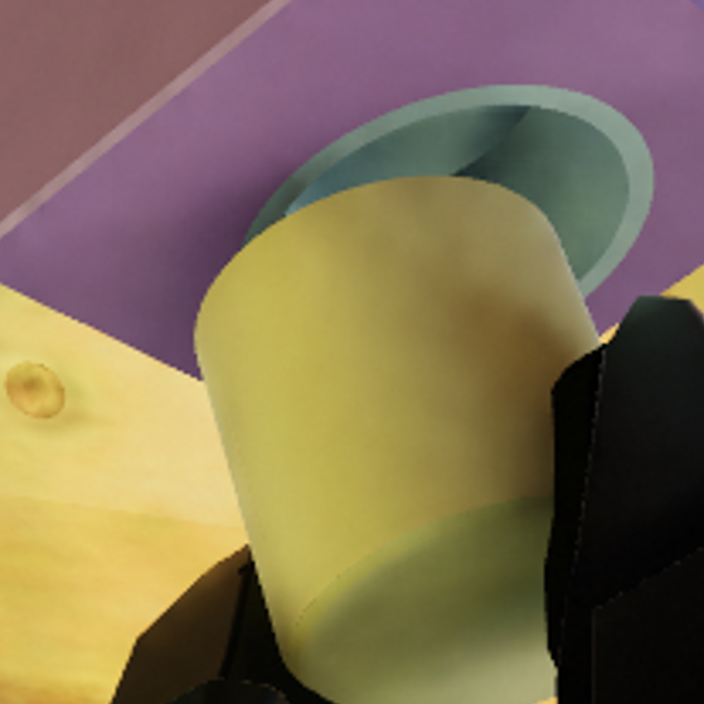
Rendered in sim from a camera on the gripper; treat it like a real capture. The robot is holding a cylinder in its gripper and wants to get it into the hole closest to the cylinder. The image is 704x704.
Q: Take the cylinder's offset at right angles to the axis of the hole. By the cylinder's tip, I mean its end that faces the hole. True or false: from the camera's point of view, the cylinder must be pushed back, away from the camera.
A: True
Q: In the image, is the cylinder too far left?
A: Yes
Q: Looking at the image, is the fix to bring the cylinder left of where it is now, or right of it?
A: The fix is to bring it right.
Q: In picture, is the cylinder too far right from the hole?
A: No
